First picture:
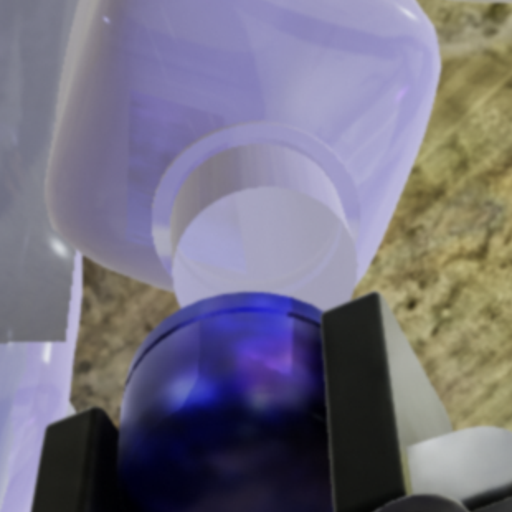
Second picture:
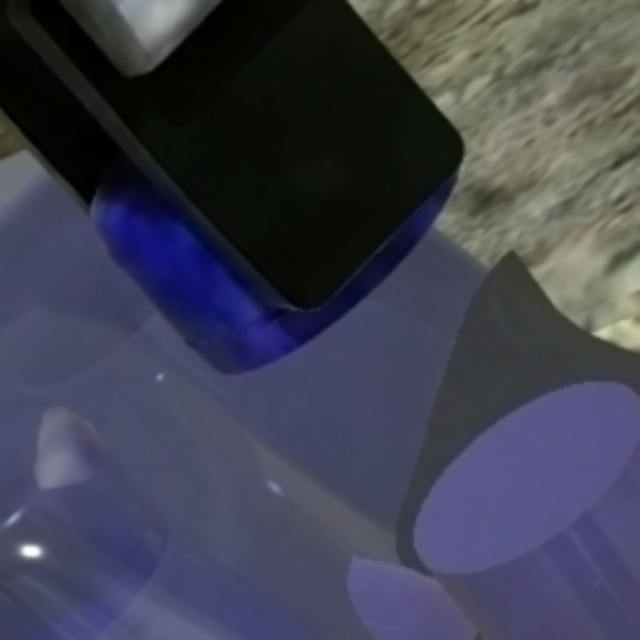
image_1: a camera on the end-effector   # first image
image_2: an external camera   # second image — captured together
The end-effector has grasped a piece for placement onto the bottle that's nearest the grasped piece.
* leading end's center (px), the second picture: (332,257)
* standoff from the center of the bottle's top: 28.1 mm
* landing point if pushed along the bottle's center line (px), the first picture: (237,291)
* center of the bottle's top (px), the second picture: (526,475)
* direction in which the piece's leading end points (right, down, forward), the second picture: [0.65, 0.69, 0.33]
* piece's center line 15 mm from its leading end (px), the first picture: (250,478)
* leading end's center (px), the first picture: (250,397)

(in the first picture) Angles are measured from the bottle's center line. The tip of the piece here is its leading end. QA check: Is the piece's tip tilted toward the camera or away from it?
The tip is tilted 4° toward the camera.

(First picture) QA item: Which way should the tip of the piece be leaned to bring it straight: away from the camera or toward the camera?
The tip should be leaned 4° away from the camera.
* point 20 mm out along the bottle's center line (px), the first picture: (277,343)

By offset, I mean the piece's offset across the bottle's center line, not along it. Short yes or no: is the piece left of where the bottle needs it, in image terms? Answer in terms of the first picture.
Yes

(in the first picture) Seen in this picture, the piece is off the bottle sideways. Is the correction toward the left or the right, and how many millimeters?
Toward the right, 4.3 mm
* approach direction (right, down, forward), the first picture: [-0.03, -0.37, 0.93]
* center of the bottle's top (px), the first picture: (265,272)
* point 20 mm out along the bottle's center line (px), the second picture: (409,322)
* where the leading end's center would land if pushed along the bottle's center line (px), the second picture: (496,471)

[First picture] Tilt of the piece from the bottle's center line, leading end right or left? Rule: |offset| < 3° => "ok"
right

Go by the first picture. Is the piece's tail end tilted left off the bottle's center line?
yes

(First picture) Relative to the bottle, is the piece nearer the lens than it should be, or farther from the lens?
Farther

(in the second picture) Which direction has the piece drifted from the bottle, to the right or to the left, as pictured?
It has drifted to the left.

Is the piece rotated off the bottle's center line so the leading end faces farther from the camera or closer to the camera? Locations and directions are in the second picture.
closer

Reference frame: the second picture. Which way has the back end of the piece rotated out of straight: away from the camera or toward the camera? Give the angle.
Away from the camera, 4°
